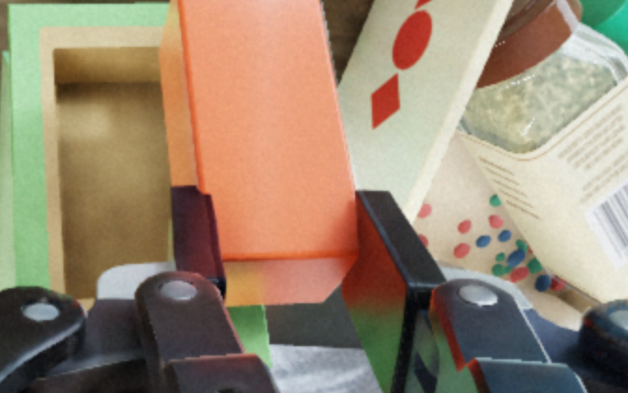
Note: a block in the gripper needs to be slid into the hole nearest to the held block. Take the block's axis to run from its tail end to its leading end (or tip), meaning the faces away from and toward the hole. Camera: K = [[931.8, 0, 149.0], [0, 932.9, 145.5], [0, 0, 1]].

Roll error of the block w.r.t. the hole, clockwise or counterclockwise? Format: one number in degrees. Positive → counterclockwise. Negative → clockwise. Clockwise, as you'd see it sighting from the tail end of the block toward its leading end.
0

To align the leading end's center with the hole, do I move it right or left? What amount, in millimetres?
22.9 mm left

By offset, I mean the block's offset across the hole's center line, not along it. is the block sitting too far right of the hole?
yes

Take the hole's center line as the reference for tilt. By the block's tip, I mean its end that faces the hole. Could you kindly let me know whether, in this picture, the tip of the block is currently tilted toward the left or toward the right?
The tip is tilted toward the left.

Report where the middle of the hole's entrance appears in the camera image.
[127, 163]

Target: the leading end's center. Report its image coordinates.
[236, 170]

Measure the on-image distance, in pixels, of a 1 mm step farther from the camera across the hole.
4.1

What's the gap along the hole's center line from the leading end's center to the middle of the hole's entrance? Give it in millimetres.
7.0 mm

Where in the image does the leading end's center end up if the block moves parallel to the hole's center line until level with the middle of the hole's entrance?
[230, 184]
